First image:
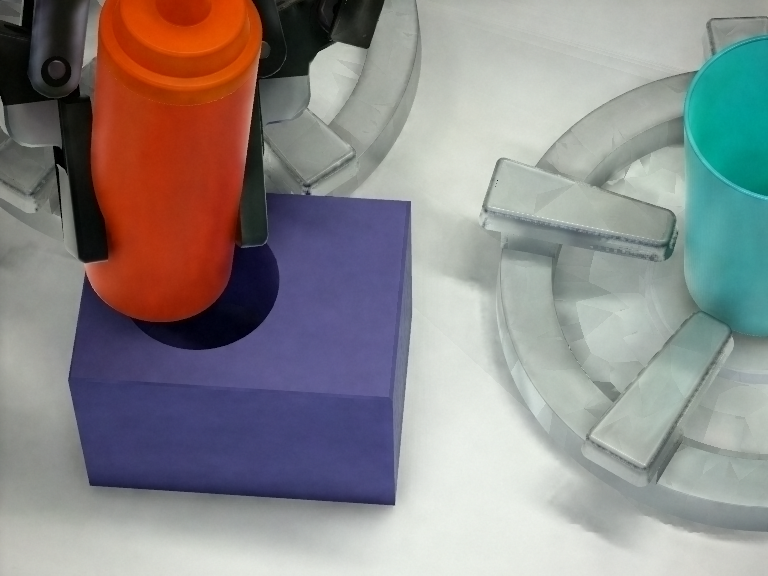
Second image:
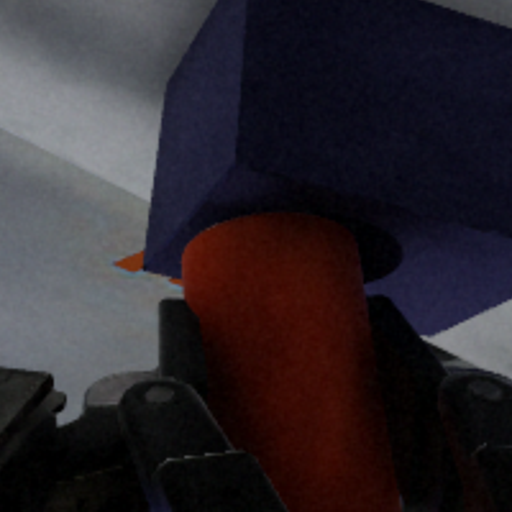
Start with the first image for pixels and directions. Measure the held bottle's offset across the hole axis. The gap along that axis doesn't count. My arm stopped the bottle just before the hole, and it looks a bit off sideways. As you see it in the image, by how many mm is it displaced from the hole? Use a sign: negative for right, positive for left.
+9.3 mm
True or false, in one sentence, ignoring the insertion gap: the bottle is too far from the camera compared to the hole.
True, it is too far from the camera.
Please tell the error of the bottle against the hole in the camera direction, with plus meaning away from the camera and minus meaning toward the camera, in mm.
+4.7 mm
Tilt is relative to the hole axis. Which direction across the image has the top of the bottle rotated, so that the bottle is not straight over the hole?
Right
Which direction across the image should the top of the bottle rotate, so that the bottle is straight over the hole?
Left
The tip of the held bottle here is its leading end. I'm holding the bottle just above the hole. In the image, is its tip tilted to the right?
No
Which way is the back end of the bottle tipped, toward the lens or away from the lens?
Away from the lens
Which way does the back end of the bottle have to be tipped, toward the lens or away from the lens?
Toward the lens
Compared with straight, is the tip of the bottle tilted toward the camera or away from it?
The tip is tilted 2.2° toward the camera.
